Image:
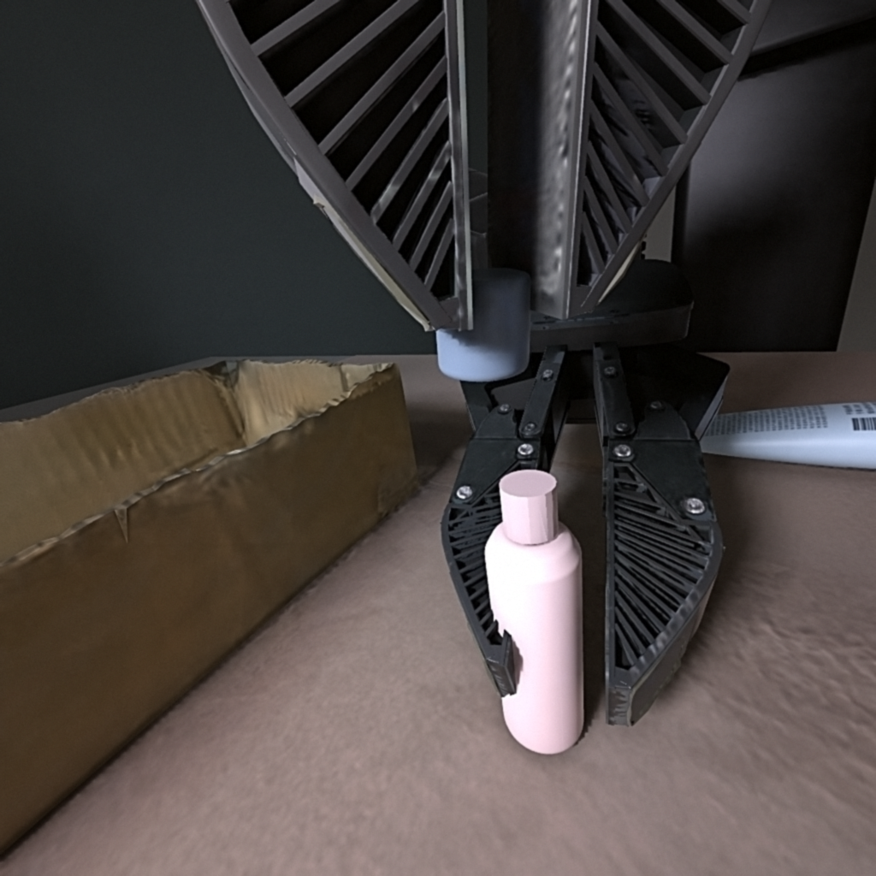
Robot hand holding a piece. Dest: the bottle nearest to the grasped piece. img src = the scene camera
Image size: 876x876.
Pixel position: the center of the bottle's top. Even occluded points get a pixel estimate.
x=527, y=482

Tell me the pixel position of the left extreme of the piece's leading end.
x=439, y=368

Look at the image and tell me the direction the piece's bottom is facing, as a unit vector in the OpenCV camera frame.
[0.07, 0.87, 0.48]

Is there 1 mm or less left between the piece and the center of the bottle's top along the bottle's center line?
no

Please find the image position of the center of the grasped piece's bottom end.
x=483, y=367

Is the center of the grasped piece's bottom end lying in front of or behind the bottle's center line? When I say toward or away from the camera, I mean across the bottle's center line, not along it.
in front

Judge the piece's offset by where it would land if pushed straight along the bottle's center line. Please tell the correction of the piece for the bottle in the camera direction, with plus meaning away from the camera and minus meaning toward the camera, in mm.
+6.0 mm

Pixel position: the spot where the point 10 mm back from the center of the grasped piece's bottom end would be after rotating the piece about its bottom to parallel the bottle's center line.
x=477, y=306

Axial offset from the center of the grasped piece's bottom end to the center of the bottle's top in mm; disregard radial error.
26.2 mm

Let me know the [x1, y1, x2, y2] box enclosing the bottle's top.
[499, 469, 556, 497]

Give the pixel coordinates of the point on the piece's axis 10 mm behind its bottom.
x=482, y=307

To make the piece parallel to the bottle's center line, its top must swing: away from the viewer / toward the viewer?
away

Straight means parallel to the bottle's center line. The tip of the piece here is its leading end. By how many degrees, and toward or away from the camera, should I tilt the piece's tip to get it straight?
6 degrees, toward the camera.

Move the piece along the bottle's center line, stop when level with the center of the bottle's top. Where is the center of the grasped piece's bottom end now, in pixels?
x=496, y=499

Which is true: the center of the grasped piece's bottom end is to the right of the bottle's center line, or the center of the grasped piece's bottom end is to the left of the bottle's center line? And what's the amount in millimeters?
6.4 mm left

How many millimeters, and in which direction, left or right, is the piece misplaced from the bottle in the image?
6.4 mm, left

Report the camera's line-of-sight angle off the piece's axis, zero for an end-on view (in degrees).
70

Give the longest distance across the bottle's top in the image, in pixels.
57

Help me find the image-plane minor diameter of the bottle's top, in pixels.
27
